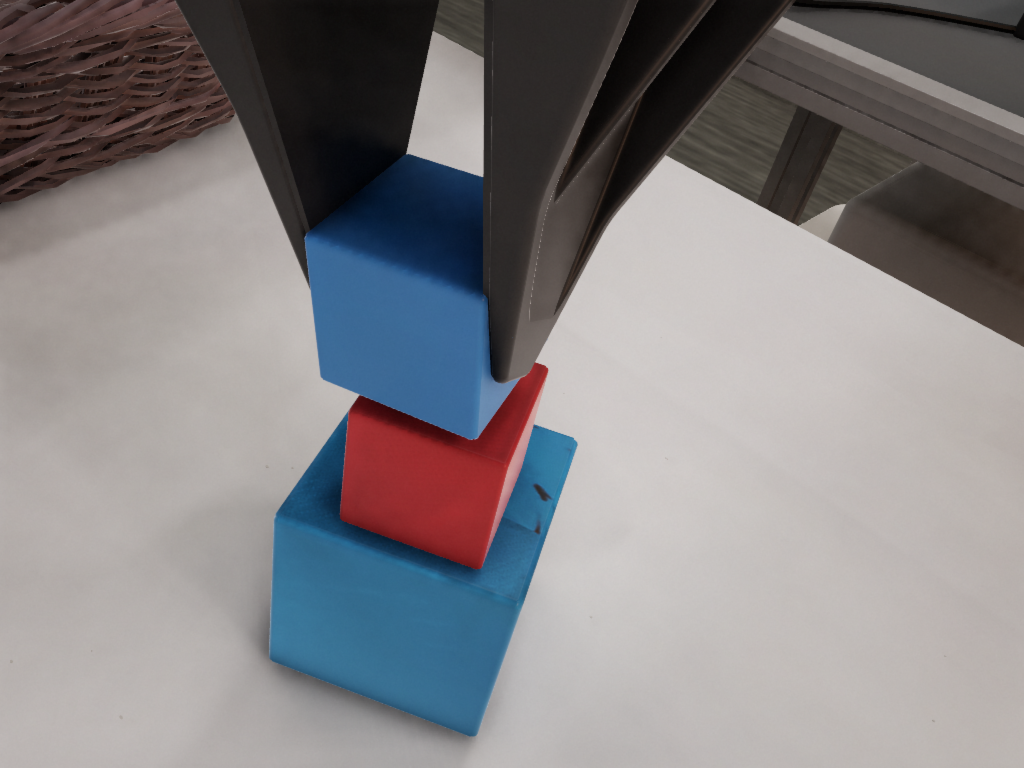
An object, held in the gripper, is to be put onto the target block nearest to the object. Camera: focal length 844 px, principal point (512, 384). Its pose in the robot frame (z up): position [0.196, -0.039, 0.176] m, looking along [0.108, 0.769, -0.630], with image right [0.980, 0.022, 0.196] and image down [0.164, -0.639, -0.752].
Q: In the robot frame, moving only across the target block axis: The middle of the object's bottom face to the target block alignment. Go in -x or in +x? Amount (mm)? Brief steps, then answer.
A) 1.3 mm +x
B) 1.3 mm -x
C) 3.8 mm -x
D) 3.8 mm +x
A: Move right ≈ 3.8 mm, along [1.00, -0.04, 0.00]
Move away from the camera ≈ 0.9 mm, along [0.04, 1.00, 0.00]
x: 3.8 × 1.0 + 0.9 × 0.04 = 3.8 mm
=> D

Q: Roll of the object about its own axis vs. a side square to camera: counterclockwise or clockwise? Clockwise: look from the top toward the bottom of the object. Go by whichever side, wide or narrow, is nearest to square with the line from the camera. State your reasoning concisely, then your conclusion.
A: Across its bottom, its midline runs from (365, 331) to (514, 388)
Square to the camera, that would run from (352, 357) to (522, 361)
So it's rolled about 28° clockwise
=> clockwise

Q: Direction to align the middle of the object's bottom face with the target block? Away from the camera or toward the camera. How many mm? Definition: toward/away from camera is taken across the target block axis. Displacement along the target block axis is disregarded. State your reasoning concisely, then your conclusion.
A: Bottom at (438, 359), target block at (455, 386)
Gap along the axis ≈ 6.0 mm
Pushed straight on, it lands at (433, 385)
Its miss has a component of 3.3 px toward the camera
Scale that way ≈ 3.61 px/mm
Offset = 3.3 / 3.61 = 0.9 mm
=> away, 0.9 mm

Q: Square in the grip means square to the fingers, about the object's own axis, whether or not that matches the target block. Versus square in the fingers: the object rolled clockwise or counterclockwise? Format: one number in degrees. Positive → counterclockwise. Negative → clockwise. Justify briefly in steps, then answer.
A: Across its bottom, its midline runs from (365, 331) to (514, 388)
Square in the fingers, that would run from (367, 330) to (513, 390)
So it's rolled about 1° counterclockwise
=> +1

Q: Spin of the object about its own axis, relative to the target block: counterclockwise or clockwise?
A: clockwise

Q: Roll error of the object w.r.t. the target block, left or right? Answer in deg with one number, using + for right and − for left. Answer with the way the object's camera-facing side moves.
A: -9

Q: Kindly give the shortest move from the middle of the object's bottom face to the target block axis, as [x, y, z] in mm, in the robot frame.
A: [3.9, 0.8, 0.0]

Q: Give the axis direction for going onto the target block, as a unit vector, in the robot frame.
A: [0.00, 0.00, -1.00]

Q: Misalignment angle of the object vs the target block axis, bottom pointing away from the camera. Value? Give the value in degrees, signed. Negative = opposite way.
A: +4

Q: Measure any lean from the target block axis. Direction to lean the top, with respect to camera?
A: Away from the camera.
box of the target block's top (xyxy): [345, 317, 551, 467]
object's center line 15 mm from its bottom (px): (440, 290)
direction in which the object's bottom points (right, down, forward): [-0.08, 0.72, 0.69]
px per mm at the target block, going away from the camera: 3.6
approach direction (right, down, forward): [-0.20, 0.75, 0.63]
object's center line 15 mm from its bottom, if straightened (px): (451, 288)
